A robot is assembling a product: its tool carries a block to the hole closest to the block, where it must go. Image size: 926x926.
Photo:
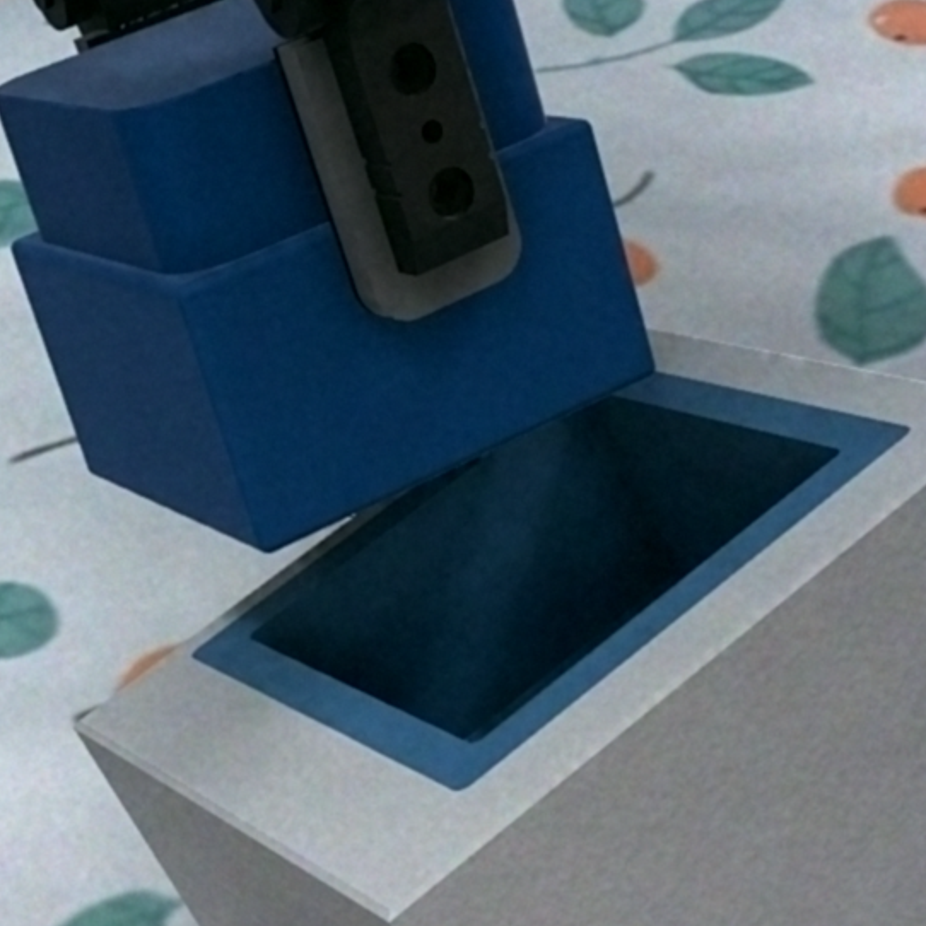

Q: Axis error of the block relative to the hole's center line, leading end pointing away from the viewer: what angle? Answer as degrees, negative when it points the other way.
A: -4

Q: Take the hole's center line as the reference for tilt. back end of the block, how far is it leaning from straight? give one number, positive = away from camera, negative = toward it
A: +4°

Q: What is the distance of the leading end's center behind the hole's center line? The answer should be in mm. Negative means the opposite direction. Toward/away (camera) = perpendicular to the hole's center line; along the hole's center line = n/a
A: 27.6

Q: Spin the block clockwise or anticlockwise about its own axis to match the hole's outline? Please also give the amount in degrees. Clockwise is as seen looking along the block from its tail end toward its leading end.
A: 1° anticlockwise

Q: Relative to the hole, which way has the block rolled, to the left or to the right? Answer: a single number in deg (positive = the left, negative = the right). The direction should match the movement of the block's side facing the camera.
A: 1

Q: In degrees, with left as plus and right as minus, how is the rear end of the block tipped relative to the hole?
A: -11°

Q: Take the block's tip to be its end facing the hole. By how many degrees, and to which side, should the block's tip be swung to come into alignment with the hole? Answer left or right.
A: 11 degrees, right

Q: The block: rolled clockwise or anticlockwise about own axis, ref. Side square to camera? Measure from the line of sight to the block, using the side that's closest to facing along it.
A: anticlockwise
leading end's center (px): [364, 427]
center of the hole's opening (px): [531, 547]
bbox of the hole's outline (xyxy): [246, 386, 844, 745]
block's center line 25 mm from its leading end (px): [313, 263]
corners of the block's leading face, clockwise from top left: [88, 476], [443, 319], [662, 374], [266, 559]
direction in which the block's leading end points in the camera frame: [0.27, 0.90, 0.35]
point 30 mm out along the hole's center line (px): [436, 365]
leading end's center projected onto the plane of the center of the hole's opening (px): [413, 517]
